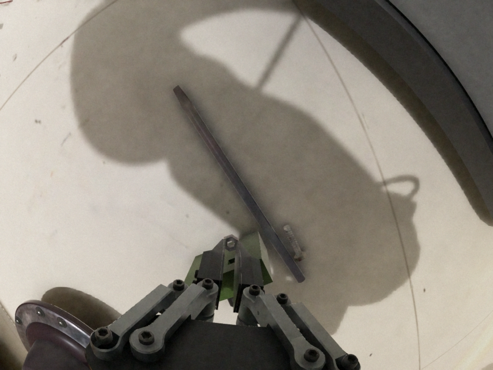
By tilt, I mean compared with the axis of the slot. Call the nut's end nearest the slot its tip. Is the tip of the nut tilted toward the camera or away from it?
away
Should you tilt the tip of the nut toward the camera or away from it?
toward
